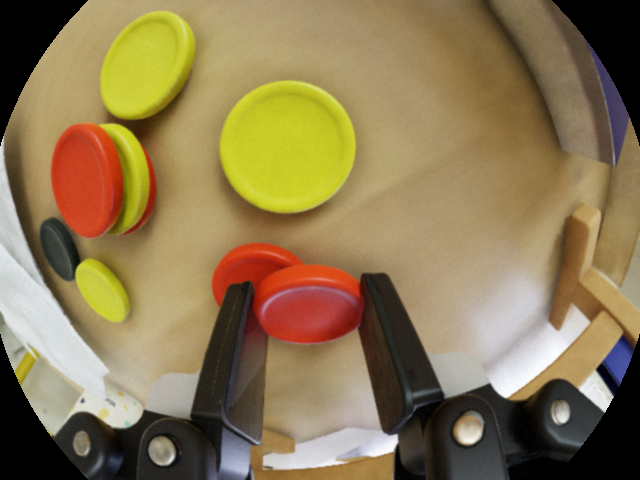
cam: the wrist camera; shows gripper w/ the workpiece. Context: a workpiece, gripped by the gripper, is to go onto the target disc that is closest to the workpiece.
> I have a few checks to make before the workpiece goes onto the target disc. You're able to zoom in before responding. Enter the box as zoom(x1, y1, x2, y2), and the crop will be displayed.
zoom(160, 120, 520, 480)
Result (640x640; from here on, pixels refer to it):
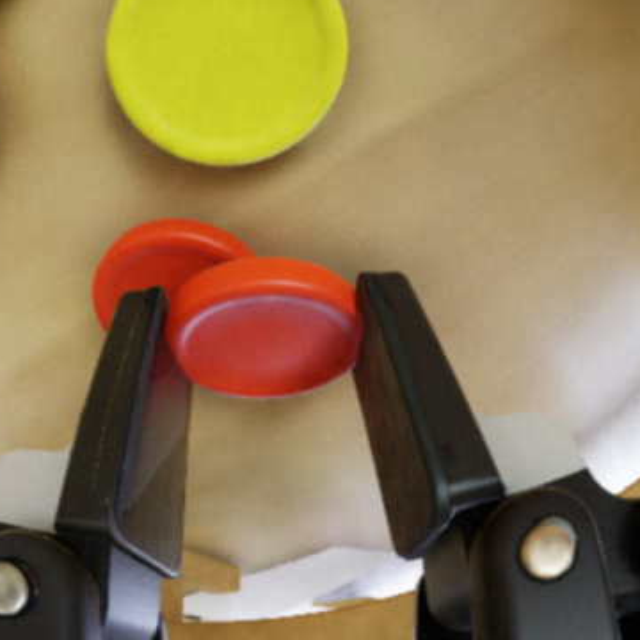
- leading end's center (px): [265, 325]
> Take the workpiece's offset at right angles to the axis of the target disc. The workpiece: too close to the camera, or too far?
Too close
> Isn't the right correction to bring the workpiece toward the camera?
No
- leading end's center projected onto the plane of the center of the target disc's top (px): [264, 312]
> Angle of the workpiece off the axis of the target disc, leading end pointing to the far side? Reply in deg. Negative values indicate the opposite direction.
-11
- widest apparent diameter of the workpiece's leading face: 196 px
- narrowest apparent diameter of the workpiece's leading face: 120 px
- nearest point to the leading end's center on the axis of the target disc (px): [176, 327]
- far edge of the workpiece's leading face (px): [253, 374]
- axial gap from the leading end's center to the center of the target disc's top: 3.1 mm
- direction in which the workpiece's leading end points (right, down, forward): [-0.07, -0.61, 0.79]
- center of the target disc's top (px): [179, 314]
